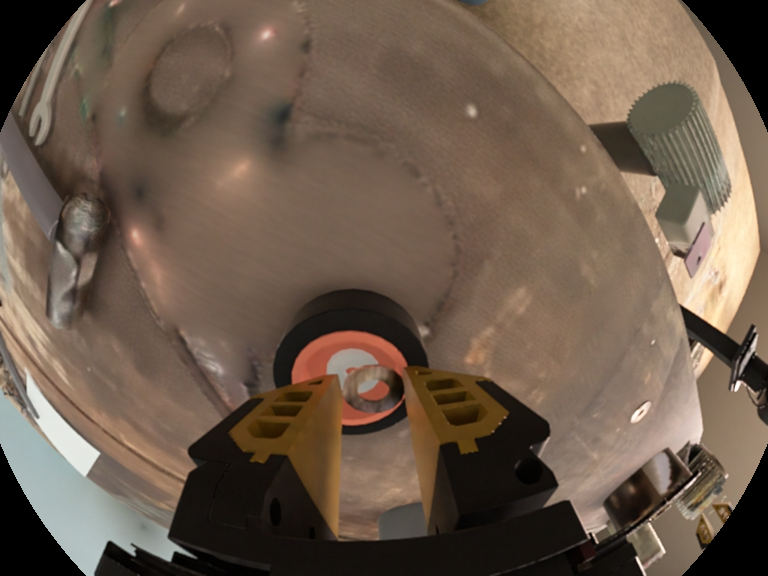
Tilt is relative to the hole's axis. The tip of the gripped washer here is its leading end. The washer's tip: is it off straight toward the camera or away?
Away, by 2°.

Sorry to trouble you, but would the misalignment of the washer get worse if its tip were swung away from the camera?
Yes

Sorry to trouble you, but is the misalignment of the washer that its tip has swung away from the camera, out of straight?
Yes

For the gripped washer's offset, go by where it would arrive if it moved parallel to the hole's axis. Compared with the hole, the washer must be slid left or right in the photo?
Left

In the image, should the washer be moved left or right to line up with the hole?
Left
